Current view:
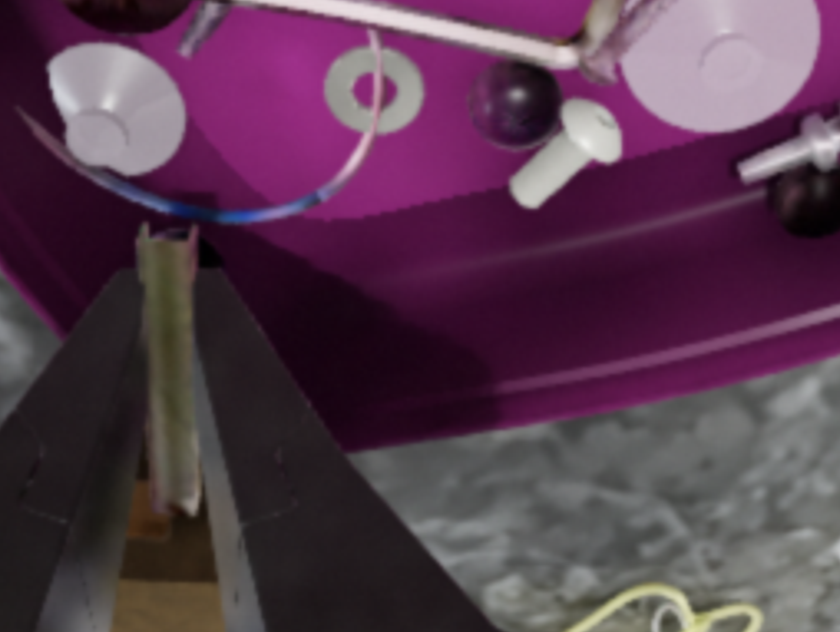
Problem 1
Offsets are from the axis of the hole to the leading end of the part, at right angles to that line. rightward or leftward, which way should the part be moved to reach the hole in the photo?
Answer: leftward

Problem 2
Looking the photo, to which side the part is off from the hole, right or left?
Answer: Right

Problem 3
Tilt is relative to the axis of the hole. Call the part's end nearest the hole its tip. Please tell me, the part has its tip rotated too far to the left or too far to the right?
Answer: Too far to the left.

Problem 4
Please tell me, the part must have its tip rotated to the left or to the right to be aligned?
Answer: To the right.

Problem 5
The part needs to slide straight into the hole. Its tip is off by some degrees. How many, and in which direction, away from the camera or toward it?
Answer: 10 degrees, toward the camera.

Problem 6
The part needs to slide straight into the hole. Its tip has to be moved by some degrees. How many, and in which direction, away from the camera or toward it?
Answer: 10 degrees, away from the camera.

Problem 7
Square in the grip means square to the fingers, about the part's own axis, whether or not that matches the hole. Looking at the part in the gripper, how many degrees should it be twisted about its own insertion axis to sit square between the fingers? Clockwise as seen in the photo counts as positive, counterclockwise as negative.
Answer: -10°
